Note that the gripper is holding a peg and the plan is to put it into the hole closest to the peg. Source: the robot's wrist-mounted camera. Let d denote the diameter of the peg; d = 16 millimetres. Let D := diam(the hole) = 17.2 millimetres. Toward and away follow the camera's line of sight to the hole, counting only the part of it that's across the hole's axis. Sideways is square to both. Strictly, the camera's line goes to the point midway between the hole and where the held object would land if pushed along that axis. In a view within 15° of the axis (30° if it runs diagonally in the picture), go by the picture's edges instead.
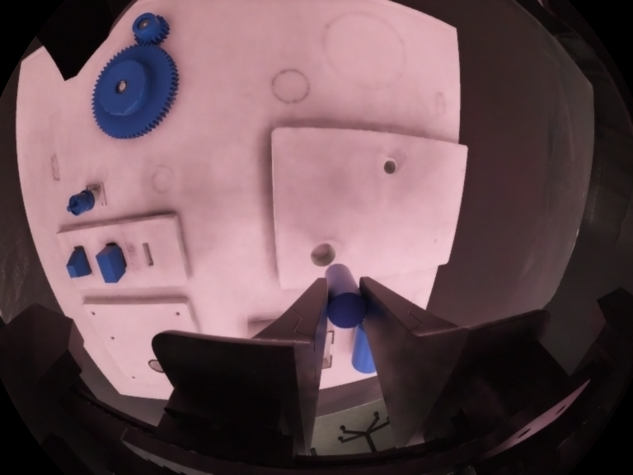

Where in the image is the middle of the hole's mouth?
(323, 255)
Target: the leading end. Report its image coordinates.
(337, 276)
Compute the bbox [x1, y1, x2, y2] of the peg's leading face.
[324, 263, 351, 289]
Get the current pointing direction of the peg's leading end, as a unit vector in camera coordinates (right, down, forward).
[0.01, -0.12, 0.99]
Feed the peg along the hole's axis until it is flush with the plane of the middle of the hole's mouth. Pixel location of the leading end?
(326, 257)
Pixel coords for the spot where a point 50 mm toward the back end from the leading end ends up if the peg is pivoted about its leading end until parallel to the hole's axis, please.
(373, 335)
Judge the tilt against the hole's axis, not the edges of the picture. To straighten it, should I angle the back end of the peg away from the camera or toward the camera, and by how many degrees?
Away from the camera, 21 degrees
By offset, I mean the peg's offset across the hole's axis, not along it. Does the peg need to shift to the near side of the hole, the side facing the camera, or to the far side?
near
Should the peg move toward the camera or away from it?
toward
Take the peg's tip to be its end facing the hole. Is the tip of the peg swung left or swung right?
It's swung right.
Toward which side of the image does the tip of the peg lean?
Right
